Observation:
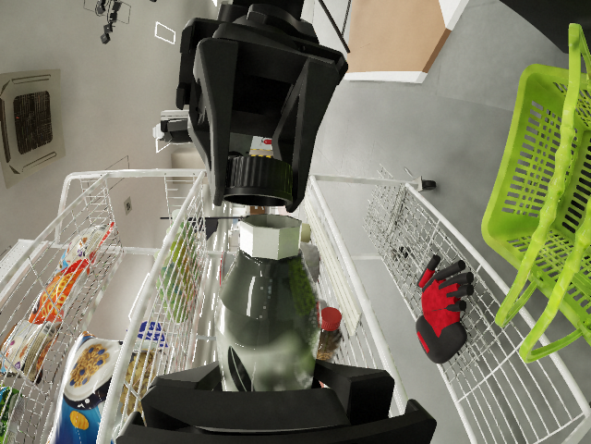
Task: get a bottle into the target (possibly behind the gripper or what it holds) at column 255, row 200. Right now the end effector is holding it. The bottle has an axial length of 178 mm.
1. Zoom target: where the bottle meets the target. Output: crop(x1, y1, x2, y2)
crop(90, 154, 380, 444)
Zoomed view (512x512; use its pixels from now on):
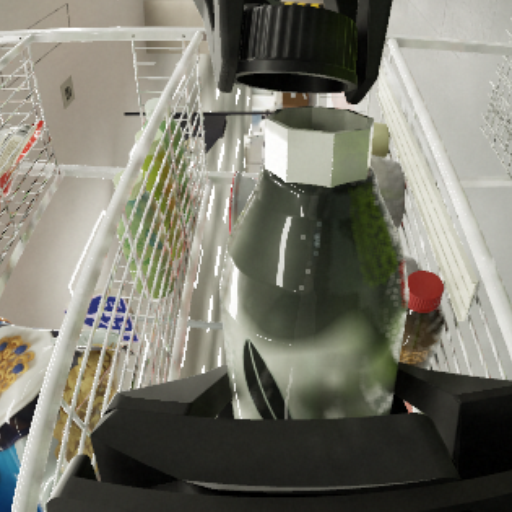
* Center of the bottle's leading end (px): (321, 117)
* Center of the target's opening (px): (292, 83)
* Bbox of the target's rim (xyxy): [236, 72, 349, 91]
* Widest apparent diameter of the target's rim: 113 px
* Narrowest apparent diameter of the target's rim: 18 px
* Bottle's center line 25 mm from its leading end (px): (317, 211)
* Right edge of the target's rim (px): (349, 86)
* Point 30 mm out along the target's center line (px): (286, 204)
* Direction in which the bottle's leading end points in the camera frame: [0.07, -0.97, -0.25]
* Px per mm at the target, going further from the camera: 0.7
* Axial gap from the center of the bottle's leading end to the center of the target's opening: 8.5 mm
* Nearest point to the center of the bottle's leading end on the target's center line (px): (290, 117)
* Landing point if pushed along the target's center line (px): (323, 83)
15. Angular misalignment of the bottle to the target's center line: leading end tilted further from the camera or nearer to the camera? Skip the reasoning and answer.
Nearer
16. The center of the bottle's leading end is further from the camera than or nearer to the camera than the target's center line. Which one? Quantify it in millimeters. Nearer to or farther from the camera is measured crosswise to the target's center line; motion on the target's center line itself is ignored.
Hard to tell from this view: somewhere between 8.0 mm nearer and 3.0 mm further. I'd look again from closer, or from another side.
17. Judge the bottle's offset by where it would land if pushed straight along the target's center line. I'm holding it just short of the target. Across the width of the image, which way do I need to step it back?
To the left.
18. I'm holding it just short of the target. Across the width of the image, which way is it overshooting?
To the right.
